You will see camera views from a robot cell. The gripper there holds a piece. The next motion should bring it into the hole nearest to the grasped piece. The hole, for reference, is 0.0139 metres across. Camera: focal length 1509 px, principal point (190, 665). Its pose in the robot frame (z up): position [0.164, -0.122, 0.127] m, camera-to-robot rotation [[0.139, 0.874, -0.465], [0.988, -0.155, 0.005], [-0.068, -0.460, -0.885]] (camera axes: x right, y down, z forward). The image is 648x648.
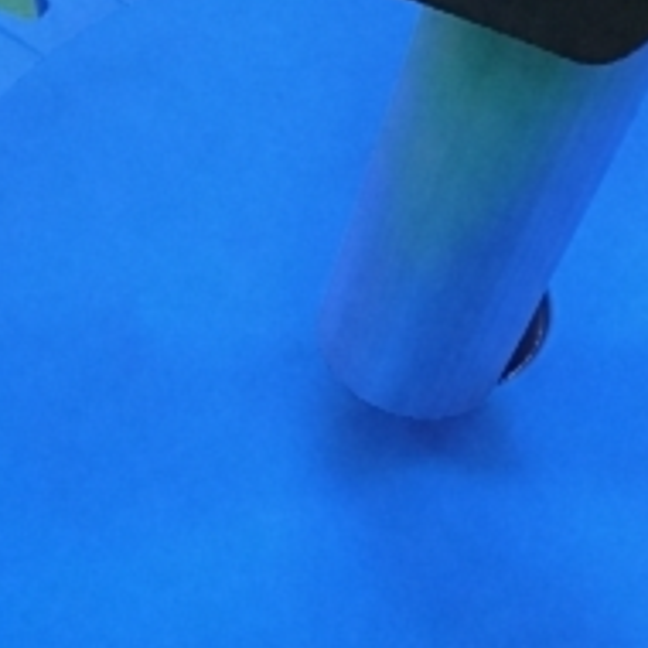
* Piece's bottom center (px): (408, 346)
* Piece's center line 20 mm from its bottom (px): (516, 90)
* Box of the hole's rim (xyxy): [336, 228, 543, 389]
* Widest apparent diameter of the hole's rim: 208 px
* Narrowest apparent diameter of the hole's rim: 160 px
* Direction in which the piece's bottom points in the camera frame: [-0.16, 0.48, 0.86]
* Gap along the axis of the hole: 4.1 mm
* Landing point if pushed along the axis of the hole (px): (404, 387)

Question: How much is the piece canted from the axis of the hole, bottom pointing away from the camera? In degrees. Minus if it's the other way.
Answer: -3

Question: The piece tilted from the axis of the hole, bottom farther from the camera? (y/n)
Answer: No

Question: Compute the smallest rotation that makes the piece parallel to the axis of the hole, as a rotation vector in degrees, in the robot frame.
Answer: [13, 0, 0]

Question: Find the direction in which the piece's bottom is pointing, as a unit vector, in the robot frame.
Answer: [-0.01, -0.22, -0.97]

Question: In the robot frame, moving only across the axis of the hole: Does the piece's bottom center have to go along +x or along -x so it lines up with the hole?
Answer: -x

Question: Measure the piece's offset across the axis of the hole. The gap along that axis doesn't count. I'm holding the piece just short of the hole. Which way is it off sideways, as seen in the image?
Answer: Left.

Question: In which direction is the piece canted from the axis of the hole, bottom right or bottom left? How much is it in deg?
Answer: Left, 13°

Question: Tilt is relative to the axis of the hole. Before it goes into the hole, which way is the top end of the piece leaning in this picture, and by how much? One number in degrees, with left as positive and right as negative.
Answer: -13°

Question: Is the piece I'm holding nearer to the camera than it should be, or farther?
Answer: It's nearer than it should be.

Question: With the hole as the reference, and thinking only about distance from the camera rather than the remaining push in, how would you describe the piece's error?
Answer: Closer to the camera than the target
